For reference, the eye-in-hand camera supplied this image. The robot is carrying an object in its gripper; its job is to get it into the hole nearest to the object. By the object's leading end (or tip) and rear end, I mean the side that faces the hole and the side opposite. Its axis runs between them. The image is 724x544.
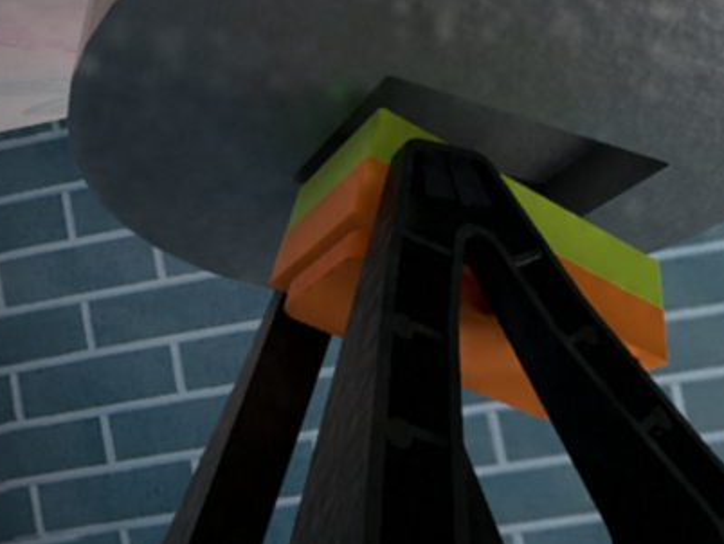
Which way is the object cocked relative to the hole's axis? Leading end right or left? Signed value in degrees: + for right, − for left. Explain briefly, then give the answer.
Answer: Leading end at [480, 226]
20 mm back along its center line: [469, 324]
If it were straight, that would be at [498, 331]
The difference has a component of 26.0 px left
At about 5.85 px/mm, that's 26.0 / 5.85 = 4.4 mm
Its rear end leans asin(4.4 / 20) = 13° that way, so its leading end points right
So: 13
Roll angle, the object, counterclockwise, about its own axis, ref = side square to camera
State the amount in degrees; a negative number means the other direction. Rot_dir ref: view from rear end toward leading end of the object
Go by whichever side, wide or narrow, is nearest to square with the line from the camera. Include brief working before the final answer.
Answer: Across its leading end, its midline runs from [335, 151] to [602, 289]
Square to the camera, that would run from [317, 207] to [650, 246]
So it's rolled about 34° clockwise
So: -34
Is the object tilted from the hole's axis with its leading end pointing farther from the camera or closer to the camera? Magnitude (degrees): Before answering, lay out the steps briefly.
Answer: If it were straight, the object would be seen about 66° from end-on
It's seen about 56° from end-on
Its rear end leans 66 - 56 = 10° closer to the camera, so its leading end points farther from the camera
So: farther, 10°
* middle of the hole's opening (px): [488, 172]
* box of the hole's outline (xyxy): [288, 74, 671, 234]
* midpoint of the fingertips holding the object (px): [385, 196]
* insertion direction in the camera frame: [-0.11, -0.84, 0.53]
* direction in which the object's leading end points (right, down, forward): [0.13, -0.75, 0.65]
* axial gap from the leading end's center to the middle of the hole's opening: 11.2 mm
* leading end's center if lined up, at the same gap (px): [498, 223]
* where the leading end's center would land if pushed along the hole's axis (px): [472, 174]
